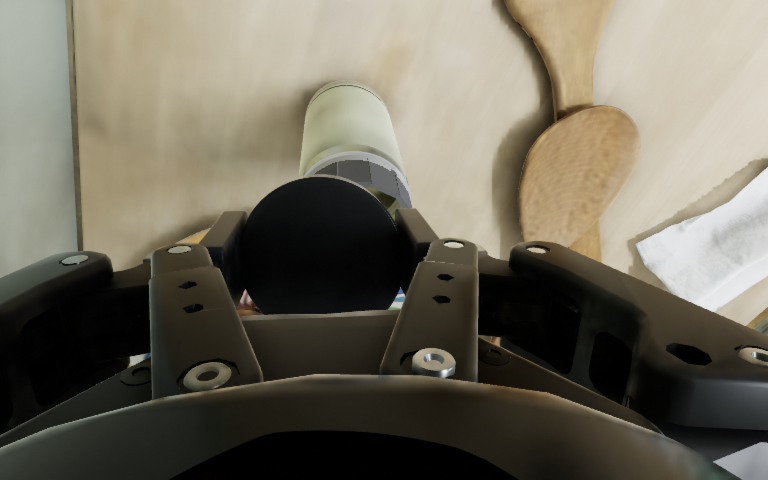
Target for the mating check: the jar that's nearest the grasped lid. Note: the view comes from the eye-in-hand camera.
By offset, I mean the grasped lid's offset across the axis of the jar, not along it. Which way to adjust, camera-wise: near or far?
Far.
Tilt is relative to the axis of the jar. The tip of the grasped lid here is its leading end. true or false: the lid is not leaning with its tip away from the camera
false
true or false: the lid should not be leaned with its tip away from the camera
true
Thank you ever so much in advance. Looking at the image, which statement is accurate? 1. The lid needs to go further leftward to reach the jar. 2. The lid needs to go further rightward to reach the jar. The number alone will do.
2
